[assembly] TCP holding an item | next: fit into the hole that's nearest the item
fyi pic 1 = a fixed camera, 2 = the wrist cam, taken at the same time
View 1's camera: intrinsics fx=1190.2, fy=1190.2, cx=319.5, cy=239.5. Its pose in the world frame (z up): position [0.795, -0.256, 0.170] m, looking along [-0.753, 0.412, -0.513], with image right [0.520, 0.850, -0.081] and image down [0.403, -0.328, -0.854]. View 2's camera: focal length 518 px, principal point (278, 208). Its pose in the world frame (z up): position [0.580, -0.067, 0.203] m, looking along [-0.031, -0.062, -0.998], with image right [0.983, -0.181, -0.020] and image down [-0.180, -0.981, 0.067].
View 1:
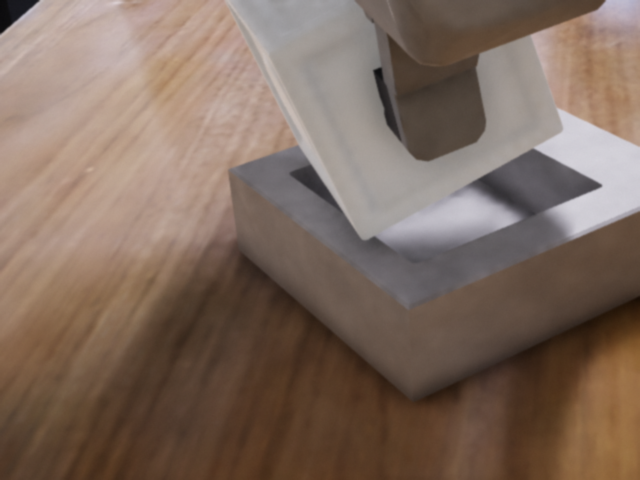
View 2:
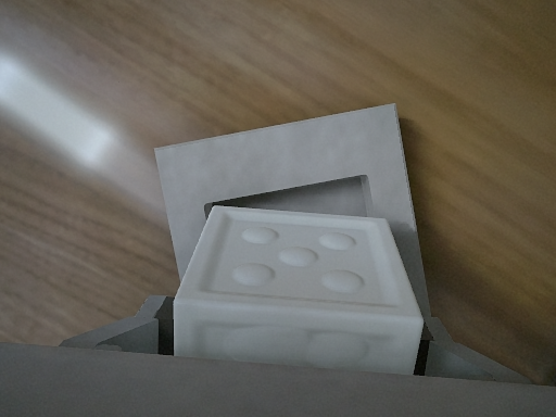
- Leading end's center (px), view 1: (424, 141)
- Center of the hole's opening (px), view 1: (440, 179)
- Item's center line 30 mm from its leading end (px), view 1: (380, 41)
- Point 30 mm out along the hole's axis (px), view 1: (437, 69)
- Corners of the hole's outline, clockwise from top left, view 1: (287, 173), (462, 111), (604, 185), (413, 264)
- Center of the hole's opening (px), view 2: (299, 270)
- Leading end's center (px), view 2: (293, 286)
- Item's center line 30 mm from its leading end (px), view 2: (291, 344)
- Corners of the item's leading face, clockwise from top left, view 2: (212, 203), (387, 217), (364, 359), (210, 346)
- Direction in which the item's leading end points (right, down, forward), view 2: [0.04, -0.39, 0.92]
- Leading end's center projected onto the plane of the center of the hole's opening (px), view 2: (292, 279)
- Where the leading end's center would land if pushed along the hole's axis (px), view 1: (425, 178)

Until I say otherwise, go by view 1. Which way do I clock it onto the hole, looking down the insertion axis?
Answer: Counterclockwise

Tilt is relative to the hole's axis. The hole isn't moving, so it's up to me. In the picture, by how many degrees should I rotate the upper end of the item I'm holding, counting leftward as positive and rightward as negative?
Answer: -18°

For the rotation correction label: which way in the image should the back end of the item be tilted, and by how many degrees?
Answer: Right, 18°

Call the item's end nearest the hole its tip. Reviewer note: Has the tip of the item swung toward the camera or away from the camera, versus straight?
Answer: The tip has swung 7° away from the camera.

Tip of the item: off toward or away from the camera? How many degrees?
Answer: Away, 7°

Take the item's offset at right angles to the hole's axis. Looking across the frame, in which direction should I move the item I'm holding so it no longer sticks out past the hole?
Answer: To the right.

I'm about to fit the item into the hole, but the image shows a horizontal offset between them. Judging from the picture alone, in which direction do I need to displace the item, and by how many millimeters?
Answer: Right, 3.9 mm.

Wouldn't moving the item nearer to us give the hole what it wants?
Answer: Yes
